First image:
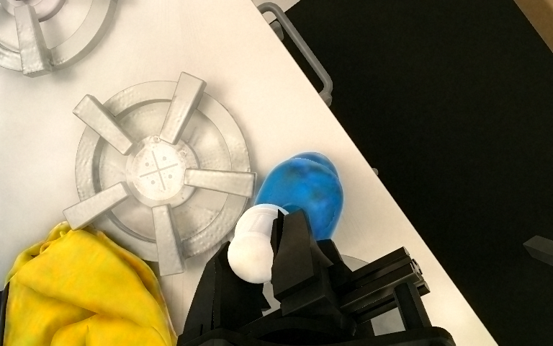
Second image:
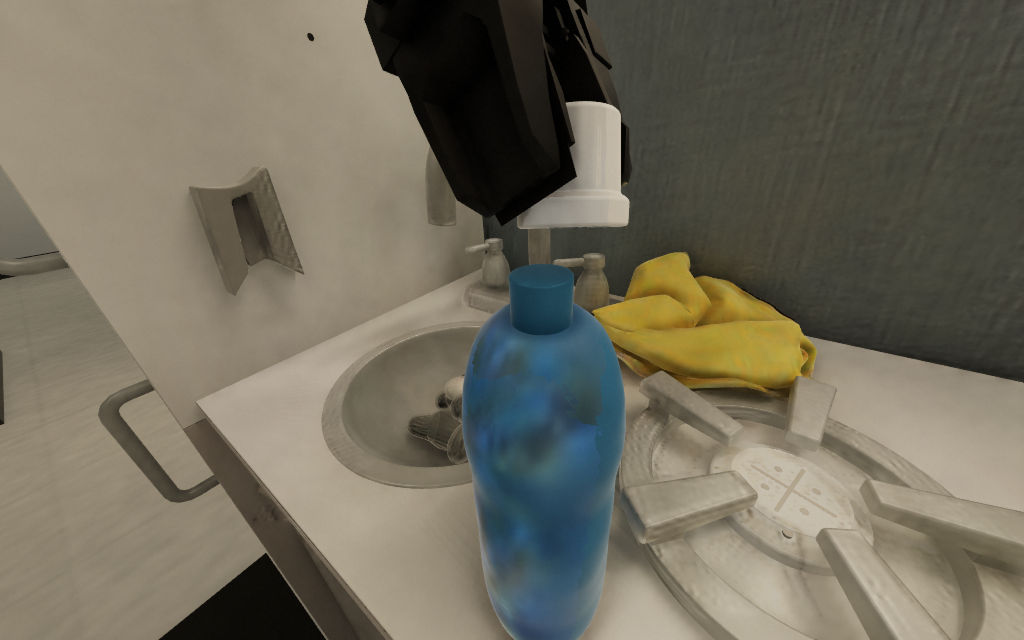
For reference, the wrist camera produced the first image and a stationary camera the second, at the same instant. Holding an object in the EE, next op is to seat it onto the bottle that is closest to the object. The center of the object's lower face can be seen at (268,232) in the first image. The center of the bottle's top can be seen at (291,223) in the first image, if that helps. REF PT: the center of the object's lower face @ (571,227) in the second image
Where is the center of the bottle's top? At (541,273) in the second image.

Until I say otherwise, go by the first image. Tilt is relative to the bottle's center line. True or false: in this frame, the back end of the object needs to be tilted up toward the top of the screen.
True
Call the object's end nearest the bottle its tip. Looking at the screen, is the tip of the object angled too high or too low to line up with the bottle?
Too high
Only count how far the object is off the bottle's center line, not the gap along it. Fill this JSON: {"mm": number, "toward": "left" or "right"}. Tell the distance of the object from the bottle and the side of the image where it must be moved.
{"mm": 9, "toward": "right"}
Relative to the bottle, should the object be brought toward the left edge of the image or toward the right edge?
It should be brought toward the right edge.
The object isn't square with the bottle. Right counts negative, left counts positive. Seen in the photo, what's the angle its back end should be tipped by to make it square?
-6°
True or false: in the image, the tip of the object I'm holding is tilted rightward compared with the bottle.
True
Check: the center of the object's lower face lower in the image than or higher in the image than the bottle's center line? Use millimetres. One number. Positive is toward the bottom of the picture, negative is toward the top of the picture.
3
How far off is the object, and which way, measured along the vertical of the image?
3 mm toward the bottom
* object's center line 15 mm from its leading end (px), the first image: (259,248)
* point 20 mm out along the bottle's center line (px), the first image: (288,231)
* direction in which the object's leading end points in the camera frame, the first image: [0.20, -0.25, 0.95]
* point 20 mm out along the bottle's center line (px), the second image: (540,183)
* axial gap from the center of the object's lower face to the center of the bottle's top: 9 mm
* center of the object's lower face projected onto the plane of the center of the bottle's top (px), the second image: (569,264)
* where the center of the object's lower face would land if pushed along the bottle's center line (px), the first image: (270,229)
